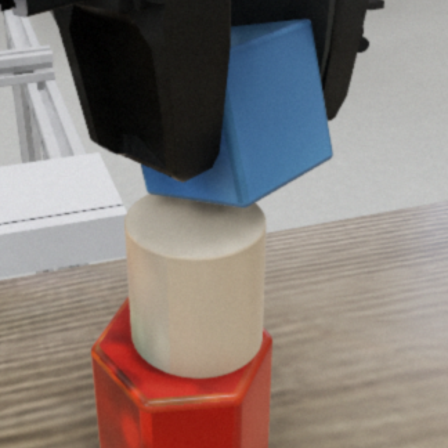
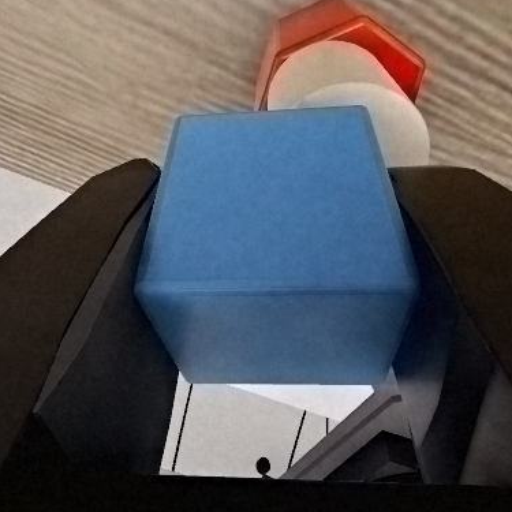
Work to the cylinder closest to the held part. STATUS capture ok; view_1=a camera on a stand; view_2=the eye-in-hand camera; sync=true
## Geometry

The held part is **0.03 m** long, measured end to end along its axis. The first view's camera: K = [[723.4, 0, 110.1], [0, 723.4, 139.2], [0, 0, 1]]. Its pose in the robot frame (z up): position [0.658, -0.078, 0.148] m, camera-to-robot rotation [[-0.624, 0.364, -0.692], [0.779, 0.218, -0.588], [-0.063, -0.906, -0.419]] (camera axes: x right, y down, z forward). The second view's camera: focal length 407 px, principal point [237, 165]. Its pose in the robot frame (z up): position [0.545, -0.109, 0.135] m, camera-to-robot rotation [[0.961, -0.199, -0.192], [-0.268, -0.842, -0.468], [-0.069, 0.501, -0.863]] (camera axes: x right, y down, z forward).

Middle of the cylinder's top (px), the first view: [194, 217]
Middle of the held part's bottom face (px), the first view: [239, 176]
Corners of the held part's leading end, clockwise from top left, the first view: [144, 195], [233, 150], [336, 157], [246, 210]
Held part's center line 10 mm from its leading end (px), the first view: [230, 132]
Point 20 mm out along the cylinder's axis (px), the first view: [192, 127]
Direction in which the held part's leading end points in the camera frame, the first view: [0.23, 0.95, 0.23]
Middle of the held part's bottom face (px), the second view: [273, 173]
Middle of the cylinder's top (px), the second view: [347, 160]
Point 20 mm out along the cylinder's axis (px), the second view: [370, 231]
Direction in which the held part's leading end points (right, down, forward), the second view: [0.04, -0.70, 0.71]
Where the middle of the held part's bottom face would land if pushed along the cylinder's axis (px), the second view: [273, 161]
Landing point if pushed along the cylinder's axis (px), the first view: [238, 194]
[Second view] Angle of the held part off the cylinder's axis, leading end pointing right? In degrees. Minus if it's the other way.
+2
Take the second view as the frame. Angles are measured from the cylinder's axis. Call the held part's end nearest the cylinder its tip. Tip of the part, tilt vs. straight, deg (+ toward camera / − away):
14°
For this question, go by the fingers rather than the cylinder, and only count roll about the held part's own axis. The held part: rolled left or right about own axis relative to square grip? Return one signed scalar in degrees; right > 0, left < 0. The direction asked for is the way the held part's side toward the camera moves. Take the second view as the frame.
+1
